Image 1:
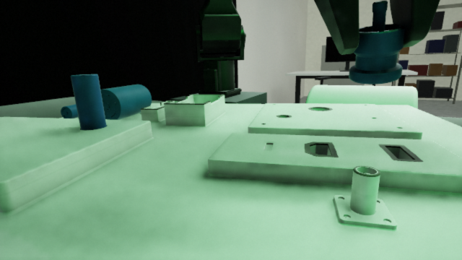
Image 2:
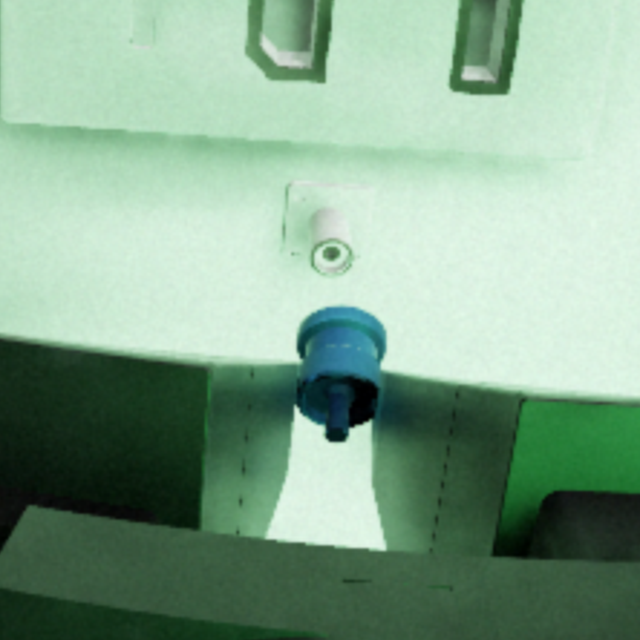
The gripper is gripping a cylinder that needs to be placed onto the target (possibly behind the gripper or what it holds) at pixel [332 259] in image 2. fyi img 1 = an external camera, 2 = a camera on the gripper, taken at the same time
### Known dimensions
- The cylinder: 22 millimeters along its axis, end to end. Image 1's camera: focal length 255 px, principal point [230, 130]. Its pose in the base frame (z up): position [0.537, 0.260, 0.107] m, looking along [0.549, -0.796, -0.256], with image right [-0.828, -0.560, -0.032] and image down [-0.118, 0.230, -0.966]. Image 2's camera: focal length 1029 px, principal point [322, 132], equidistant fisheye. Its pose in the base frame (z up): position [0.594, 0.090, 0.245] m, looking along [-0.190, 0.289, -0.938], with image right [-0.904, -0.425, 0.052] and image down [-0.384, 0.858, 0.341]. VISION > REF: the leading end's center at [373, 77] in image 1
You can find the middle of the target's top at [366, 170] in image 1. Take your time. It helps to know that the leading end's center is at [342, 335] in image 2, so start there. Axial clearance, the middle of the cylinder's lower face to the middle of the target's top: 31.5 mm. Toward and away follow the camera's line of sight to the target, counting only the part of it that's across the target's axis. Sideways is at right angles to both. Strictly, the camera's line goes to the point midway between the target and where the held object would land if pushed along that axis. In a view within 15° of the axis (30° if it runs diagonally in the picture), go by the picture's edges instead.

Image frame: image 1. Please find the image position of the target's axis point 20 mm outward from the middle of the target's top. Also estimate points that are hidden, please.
[373, 113]
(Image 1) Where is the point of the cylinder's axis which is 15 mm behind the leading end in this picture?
[378, 28]
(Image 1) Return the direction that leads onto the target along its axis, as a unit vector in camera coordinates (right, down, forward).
[0.03, 0.97, 0.26]
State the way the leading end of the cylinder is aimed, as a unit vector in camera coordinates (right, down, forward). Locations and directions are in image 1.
[0.16, 0.88, 0.45]
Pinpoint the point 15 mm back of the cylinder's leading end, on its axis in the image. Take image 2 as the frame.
[338, 402]
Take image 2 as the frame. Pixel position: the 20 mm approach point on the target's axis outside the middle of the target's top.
[339, 310]
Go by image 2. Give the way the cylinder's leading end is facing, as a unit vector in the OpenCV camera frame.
[0.05, -0.54, 0.84]
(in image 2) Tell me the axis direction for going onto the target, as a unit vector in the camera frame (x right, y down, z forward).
[-0.05, -0.34, 0.94]
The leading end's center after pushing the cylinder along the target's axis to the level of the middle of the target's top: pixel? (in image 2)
[330, 250]
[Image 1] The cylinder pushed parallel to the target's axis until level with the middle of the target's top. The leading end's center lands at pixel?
[364, 168]
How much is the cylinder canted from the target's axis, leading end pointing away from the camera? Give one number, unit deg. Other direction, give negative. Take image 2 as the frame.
-12.2
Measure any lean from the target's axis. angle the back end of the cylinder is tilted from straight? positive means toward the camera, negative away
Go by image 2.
-12.2°
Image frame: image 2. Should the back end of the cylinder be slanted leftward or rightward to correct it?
It should be slanted rightward.
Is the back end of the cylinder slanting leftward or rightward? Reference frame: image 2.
It slants leftward.
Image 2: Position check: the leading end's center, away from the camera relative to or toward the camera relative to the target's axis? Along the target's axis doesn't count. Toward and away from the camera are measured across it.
toward
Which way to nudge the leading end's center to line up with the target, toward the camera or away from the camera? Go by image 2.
away
